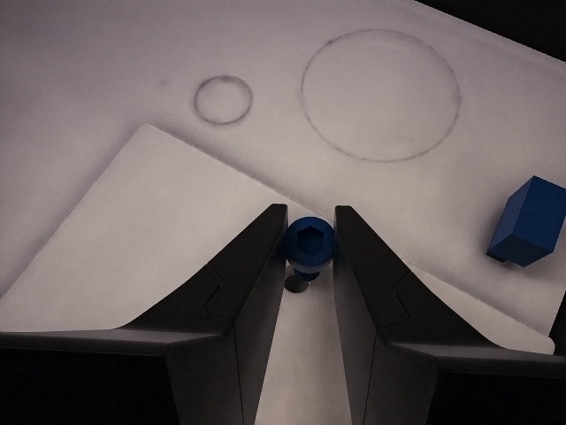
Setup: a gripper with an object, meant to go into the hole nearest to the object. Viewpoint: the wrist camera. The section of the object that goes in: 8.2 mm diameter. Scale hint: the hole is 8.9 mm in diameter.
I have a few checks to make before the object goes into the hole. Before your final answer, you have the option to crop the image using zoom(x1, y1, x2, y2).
zoom(250, 230, 350, 330)
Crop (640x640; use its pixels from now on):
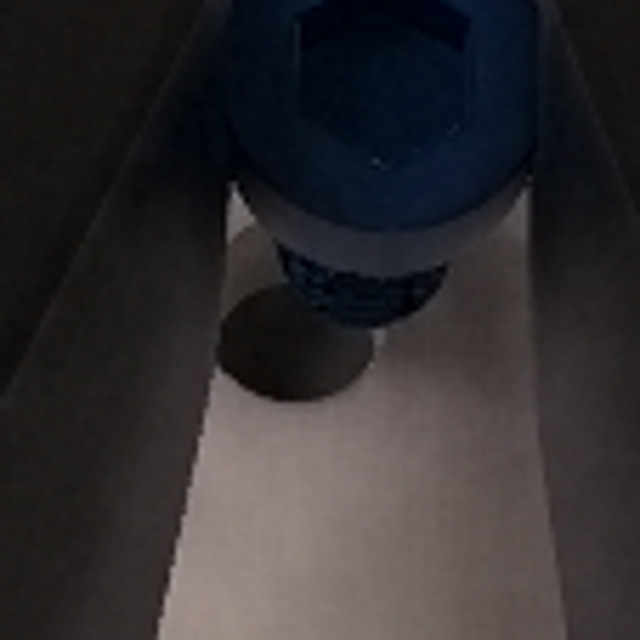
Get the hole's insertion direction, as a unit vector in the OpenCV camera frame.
[0.02, 0.36, 0.93]
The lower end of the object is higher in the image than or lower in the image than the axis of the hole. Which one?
higher
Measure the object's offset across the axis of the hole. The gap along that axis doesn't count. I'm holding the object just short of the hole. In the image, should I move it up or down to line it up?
down
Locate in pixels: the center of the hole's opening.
[294, 307]
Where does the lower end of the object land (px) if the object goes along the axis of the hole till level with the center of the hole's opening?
[360, 268]
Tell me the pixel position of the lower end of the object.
[363, 242]
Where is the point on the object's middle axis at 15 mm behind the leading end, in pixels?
[374, 156]
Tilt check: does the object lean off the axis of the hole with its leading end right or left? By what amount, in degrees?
0°
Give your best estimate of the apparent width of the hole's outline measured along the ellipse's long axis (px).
187
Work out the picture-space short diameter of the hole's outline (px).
182
